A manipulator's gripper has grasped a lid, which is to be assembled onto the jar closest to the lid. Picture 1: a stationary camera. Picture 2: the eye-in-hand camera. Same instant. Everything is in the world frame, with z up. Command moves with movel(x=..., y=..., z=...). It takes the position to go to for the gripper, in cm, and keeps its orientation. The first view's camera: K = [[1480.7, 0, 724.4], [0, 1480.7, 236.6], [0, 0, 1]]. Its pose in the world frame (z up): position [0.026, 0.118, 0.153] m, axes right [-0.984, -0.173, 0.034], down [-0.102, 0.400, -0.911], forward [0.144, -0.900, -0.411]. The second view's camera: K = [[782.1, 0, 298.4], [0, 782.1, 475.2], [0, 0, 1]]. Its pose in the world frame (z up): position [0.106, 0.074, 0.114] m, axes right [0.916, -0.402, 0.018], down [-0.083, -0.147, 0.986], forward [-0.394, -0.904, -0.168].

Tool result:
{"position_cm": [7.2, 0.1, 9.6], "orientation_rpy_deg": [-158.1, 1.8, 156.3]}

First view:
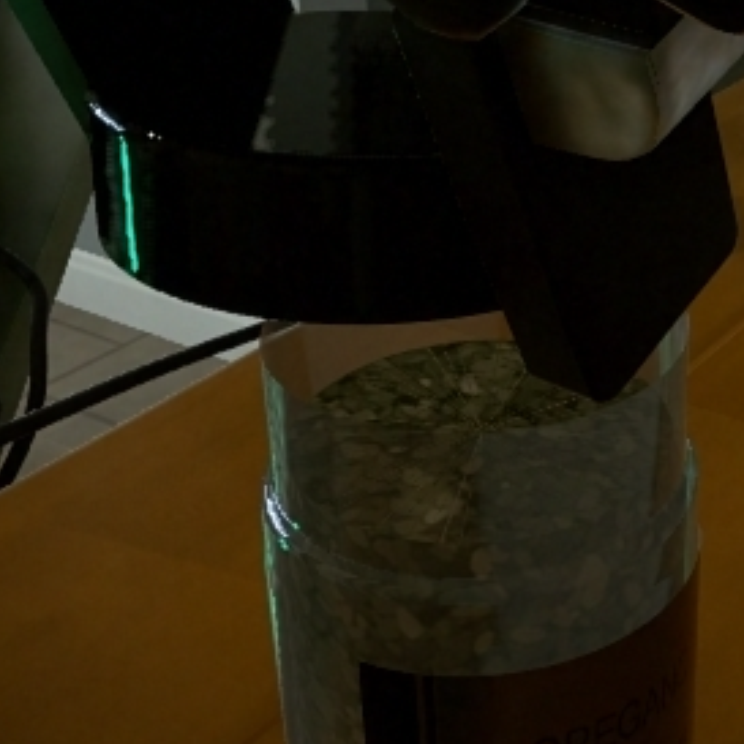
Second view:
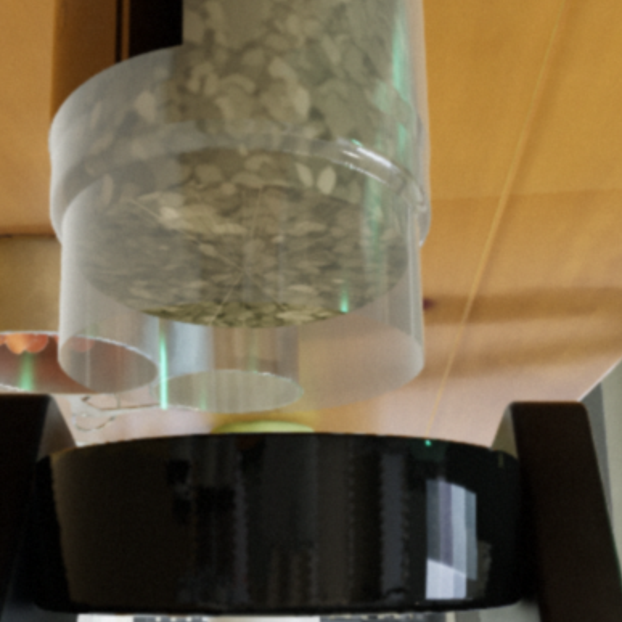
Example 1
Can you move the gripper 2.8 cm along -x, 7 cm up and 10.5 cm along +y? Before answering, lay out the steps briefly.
Now at [7.2, 0.1, 9.6]
Move by [-2.8, 10.5, 7.0]
x: 7.2 - 2.8 = 4.4
y: 0.1 + 10.5 = 10.6
z: 9.6 + 7.0 = 16.6
Answer: movel(x=4.4, y=10.6, z=16.6)
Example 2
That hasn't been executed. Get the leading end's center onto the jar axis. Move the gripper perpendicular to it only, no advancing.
movel(x=6.5, y=-0.5, z=9.6)
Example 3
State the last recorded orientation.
[-158.1, 1.8, 156.3]
